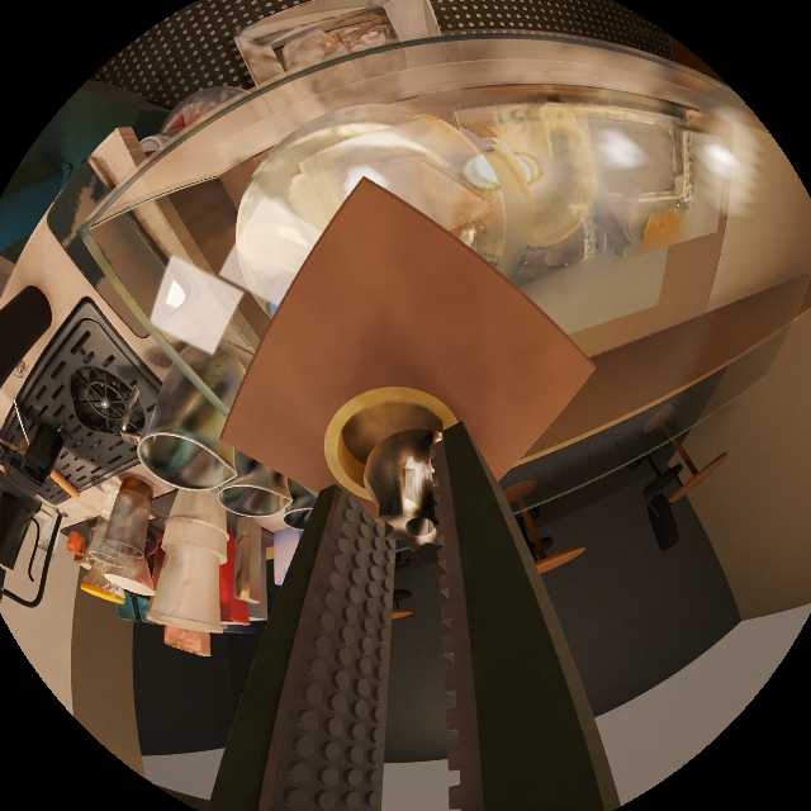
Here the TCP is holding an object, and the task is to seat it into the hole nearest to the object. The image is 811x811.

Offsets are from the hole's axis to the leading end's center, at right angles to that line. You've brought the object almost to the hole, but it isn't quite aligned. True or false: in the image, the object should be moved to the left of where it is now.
True

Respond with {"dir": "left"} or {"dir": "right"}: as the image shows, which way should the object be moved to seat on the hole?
{"dir": "left"}

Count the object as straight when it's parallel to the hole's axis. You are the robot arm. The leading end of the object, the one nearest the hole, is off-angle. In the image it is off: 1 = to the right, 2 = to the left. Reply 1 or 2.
1

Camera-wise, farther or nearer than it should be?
Farther

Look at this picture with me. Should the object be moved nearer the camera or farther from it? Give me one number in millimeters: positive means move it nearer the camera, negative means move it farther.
+5.1 mm

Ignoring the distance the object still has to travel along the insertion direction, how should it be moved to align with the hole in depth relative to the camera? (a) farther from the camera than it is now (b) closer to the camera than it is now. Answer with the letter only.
b
